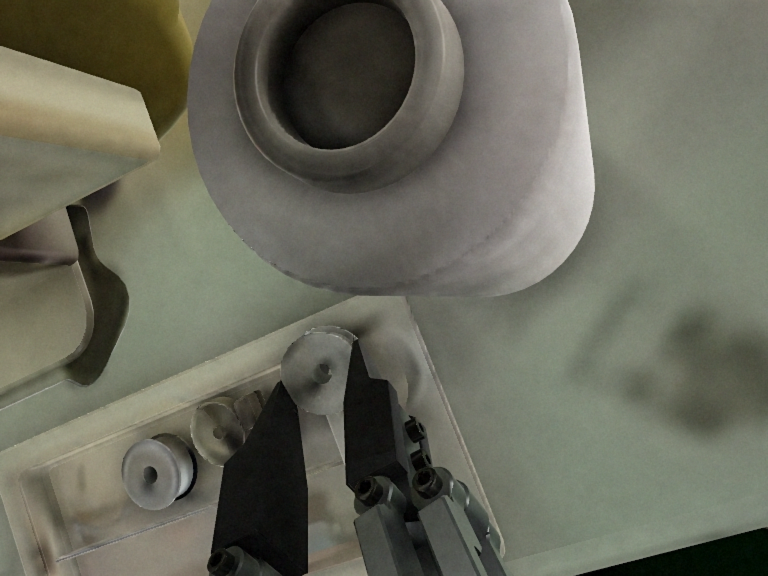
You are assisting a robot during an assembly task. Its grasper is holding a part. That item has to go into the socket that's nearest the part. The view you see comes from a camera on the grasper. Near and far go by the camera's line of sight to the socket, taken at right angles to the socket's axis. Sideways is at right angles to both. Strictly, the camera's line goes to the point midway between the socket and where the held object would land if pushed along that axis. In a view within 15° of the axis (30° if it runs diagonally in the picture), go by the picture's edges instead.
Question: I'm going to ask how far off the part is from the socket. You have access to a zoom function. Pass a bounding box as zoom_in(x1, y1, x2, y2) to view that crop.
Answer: zoom_in(220, 280, 440, 500)
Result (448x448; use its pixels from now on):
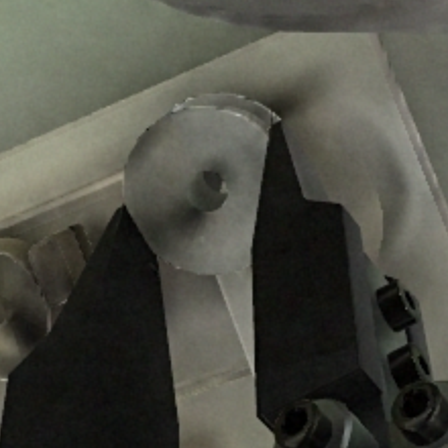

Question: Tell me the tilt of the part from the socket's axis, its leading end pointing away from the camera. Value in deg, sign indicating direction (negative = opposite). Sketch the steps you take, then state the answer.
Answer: Leading end at (222, 172)
10 mm back along its center line: (207, 190)
If it were straight, that would be at (196, 181)
The difference has a component of 6.5 px closer to the camera
At about 6.17 px/mm, that's 6.5 / 6.17 = 1.1 mm
Its rear end leans asin(1.1 / 10) = 6° that way, so its leading end points farther from the camera
Answer: 6

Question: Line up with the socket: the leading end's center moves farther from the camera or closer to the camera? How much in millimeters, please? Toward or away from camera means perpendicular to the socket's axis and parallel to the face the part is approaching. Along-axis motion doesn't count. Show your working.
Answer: Leading end at (222, 172), socket at (298, 220)
Gap along the axis ≈ 3.8 mm
Pushed straight in, it lands at (232, 169)
Its miss has a component of 42.4 px farther from the camera
Scale that way ≈ 5.89 px/mm
Offset = 42.4 / 5.89 = 7.2 mm
Answer: closer, 7.2 mm

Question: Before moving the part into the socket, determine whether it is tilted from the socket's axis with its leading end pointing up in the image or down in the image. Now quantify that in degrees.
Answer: up, 11 degrees
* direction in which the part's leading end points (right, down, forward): [0.14, -0.14, 0.98]
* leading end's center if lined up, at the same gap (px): (289, 224)
